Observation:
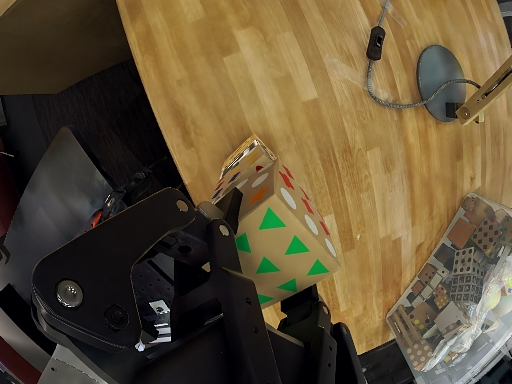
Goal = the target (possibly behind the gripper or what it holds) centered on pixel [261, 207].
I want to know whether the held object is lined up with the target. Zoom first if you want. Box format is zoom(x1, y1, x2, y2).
zoom(160, 80, 390, 310)
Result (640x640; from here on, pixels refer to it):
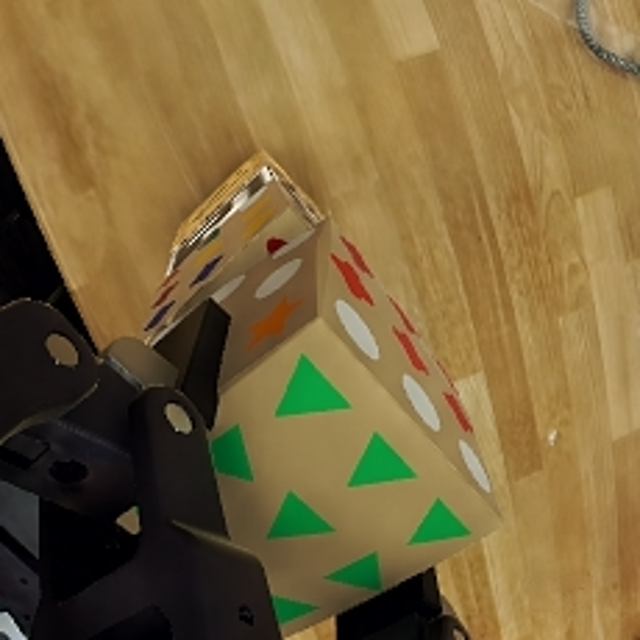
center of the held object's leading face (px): (302, 362)
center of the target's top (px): (283, 355)
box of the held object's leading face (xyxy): [146, 210, 453, 481]
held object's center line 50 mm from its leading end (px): (300, 497)
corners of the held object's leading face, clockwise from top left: (146, 340), (326, 210), (453, 382), (282, 481)
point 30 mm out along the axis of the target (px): (294, 408)
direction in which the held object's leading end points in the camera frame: [0.06, -0.43, 0.90]
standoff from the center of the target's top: 0.0076 m
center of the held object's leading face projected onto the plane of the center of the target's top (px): (299, 351)
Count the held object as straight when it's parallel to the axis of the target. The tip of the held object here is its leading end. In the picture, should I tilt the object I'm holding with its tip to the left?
Yes
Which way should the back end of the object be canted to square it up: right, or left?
It should be canted right.
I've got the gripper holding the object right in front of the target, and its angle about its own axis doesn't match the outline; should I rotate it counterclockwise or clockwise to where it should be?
Rotate it 5° counterclockwise.
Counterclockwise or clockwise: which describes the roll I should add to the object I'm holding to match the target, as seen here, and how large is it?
Counterclockwise, 5°.
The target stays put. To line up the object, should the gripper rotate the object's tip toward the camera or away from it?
Rotate the tip 5° away from the camera.
